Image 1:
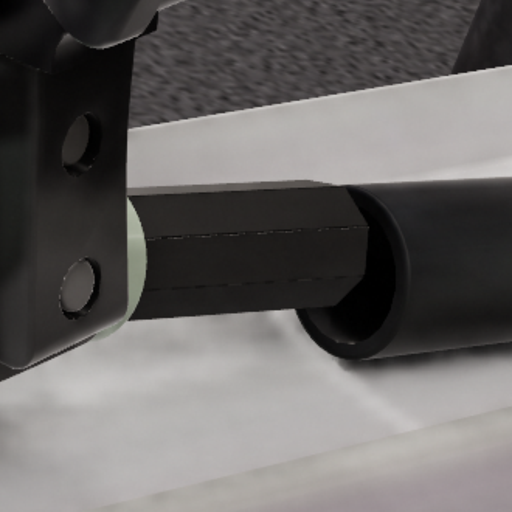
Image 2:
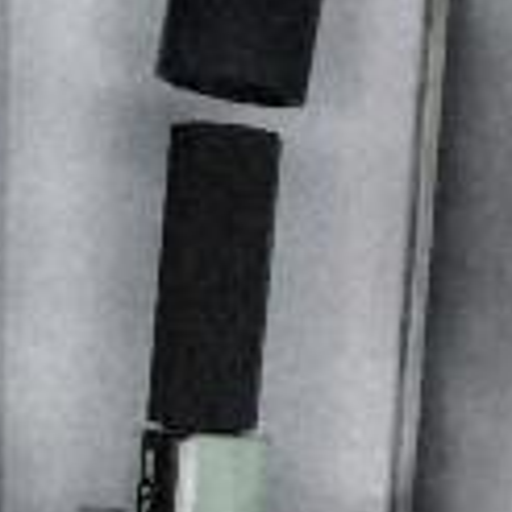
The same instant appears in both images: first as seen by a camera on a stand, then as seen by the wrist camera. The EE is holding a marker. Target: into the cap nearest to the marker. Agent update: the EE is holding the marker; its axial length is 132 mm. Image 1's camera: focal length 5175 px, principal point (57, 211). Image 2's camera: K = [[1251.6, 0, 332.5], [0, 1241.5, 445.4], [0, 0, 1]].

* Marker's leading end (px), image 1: (320, 242)
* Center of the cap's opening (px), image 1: (345, 272)
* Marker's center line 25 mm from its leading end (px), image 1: (162, 251)
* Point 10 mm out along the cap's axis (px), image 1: (277, 278)
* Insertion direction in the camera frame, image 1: [0.75, -0.05, 0.66]
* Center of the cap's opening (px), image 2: (229, 91)
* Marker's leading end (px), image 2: (227, 132)
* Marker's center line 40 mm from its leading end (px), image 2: (199, 457)
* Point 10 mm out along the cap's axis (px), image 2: (215, 172)
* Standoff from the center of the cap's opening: 5.3 mm
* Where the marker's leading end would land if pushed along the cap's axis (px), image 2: (234, 88)
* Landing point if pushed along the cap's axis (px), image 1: (356, 239)

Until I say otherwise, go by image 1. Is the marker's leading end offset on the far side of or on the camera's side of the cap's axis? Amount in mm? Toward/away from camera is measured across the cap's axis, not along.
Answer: Camera's side, 2.1 mm

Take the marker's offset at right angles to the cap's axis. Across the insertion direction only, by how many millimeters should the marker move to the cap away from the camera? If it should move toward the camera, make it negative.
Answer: +2.1 mm

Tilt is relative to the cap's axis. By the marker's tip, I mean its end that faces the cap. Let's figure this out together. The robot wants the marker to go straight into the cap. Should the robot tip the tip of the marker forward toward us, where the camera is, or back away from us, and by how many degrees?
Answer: Forward toward us, 6 degrees.

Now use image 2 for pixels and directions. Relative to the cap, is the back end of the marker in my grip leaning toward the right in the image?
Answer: Yes
